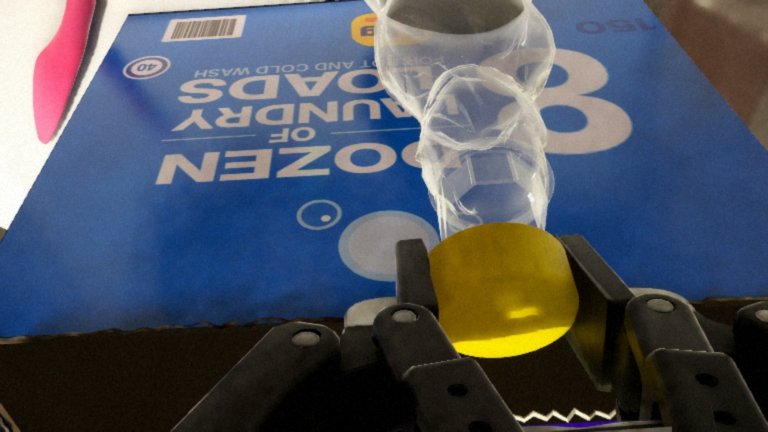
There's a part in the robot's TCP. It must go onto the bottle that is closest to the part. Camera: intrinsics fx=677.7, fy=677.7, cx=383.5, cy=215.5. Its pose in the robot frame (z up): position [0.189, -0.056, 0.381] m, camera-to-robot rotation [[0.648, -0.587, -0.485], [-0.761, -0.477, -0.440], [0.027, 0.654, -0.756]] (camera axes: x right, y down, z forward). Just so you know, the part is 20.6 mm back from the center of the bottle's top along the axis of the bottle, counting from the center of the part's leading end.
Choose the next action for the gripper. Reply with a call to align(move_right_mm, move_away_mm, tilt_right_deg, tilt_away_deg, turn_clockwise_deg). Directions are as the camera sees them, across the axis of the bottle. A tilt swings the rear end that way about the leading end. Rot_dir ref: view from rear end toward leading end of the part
align(2.7, 3.8, 0, -7, 0)

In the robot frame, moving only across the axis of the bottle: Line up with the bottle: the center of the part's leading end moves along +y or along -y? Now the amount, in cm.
-y, 0.46 cm

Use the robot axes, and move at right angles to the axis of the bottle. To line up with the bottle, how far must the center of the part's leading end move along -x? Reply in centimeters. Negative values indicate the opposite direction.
0.00

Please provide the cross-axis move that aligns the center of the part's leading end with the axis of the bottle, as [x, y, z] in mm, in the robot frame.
[0.0, -4.6, 0.0]

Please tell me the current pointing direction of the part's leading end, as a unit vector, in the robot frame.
[0.07, 0.10, -0.99]

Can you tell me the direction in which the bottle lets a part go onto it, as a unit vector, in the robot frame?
[0.00, 0.00, -1.00]

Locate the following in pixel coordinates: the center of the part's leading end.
(493, 268)

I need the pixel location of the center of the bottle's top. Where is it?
(493, 221)

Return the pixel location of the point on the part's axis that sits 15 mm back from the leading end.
(504, 320)

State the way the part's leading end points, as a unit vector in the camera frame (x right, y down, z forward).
[-0.06, -0.74, 0.67]

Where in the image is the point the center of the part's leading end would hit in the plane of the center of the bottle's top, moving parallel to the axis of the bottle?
(481, 213)
